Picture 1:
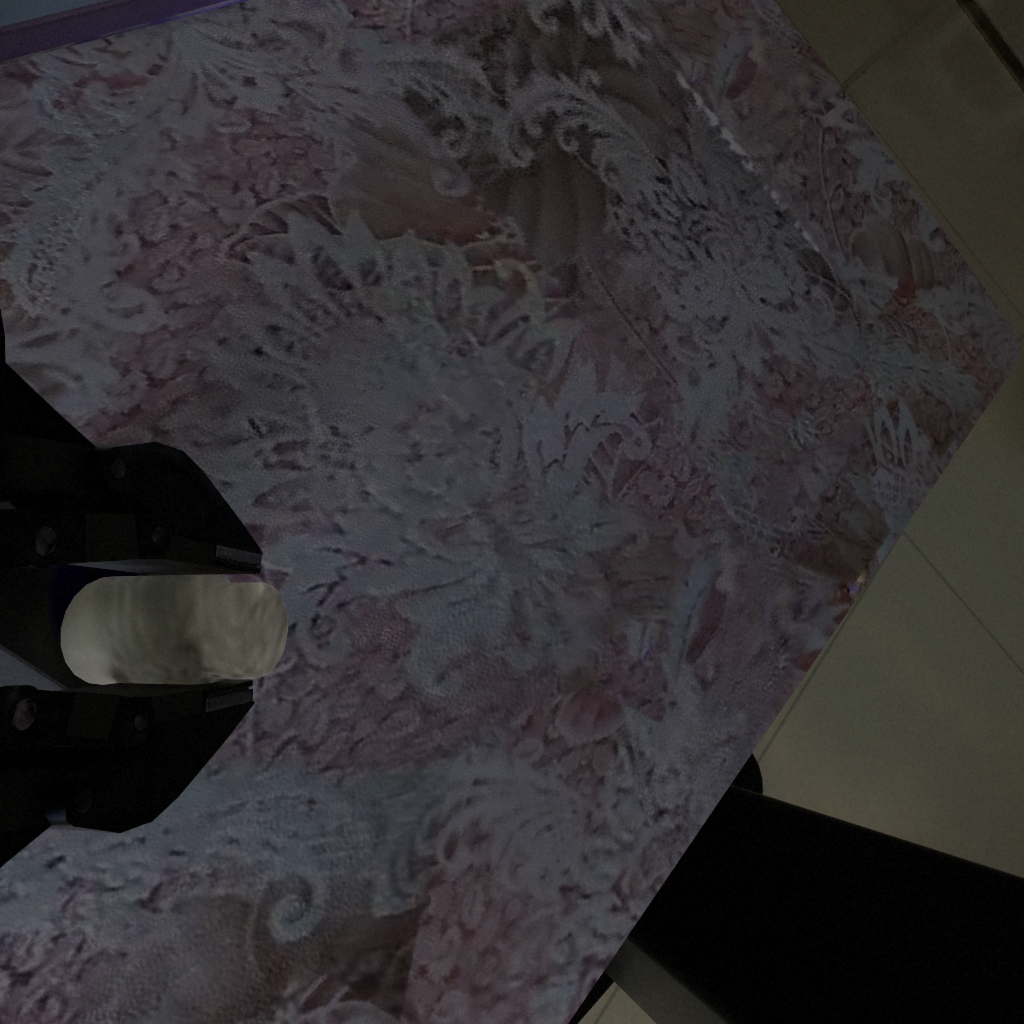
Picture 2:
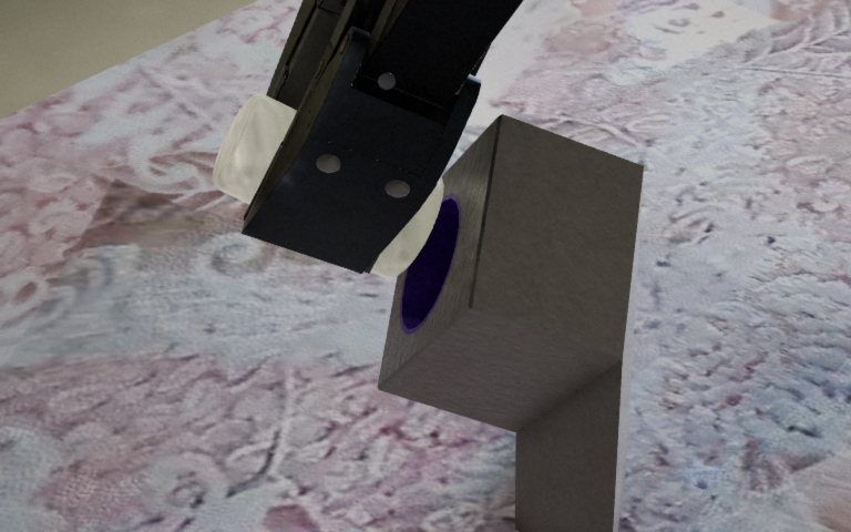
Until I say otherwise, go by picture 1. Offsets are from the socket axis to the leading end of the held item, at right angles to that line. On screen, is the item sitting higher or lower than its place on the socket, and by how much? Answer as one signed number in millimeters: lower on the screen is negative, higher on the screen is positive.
-8.5 mm
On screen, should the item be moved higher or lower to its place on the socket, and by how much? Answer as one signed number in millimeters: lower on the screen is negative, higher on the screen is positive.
+8.5 mm
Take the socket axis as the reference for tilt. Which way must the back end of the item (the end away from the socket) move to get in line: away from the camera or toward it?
Away from the camera
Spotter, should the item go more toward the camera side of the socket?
No
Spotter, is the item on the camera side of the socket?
Yes
